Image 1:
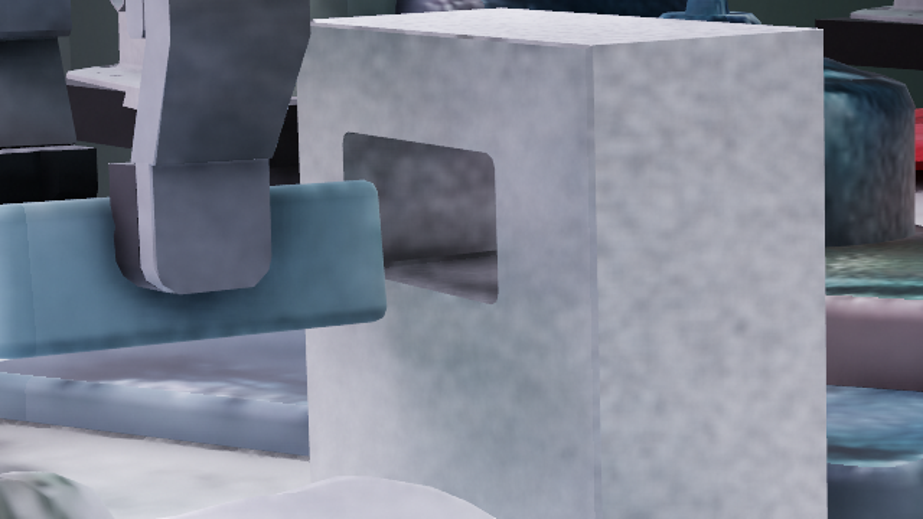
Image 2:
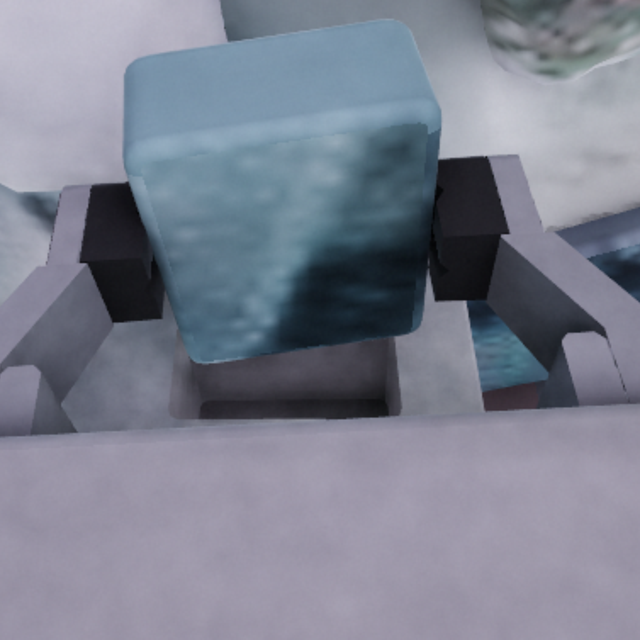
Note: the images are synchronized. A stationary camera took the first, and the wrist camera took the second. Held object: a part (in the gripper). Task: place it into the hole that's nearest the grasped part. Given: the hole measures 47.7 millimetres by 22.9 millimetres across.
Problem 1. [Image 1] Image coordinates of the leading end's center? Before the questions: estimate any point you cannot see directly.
[319, 252]

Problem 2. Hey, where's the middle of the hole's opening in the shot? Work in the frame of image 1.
[417, 214]

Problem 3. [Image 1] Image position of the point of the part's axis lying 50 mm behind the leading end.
[18, 278]

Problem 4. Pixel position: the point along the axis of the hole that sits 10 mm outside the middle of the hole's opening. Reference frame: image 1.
[360, 220]

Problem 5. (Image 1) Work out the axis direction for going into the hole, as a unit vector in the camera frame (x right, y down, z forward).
[0.86, -0.10, 0.50]

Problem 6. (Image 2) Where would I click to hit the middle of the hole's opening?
[283, 367]

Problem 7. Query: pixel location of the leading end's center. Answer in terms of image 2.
[299, 307]

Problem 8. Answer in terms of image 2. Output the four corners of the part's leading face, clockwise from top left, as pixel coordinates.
[190, 279], [395, 249], [418, 336], [194, 369]

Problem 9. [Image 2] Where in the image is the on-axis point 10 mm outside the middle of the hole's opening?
[280, 342]

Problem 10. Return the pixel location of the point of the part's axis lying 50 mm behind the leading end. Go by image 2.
[276, 136]

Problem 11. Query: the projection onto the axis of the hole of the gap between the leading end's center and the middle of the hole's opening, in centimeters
1.53 cm

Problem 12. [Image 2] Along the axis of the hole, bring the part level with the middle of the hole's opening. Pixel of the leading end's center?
[302, 346]

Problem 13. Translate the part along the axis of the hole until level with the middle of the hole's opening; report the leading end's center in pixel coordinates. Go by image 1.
[405, 243]

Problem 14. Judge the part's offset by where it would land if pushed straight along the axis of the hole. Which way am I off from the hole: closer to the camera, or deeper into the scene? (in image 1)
Deeper into the scene.

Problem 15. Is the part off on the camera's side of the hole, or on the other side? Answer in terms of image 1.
the other side

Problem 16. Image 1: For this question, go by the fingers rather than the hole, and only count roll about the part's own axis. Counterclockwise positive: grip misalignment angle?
+5°

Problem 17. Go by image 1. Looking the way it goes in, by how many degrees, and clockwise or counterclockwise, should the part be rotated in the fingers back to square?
It should be rotated 5° clockwise back to square.

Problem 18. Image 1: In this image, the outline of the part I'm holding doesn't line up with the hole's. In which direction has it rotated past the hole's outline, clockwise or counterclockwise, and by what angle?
Counterclockwise, 8°.

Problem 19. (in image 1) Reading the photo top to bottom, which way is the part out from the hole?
Toward the bottom

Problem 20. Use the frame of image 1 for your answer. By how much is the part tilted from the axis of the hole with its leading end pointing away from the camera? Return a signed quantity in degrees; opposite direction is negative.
2

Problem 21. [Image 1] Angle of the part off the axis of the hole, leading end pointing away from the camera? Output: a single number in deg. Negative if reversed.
2

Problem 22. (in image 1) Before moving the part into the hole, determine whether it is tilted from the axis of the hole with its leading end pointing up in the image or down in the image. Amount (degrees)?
down, 1°
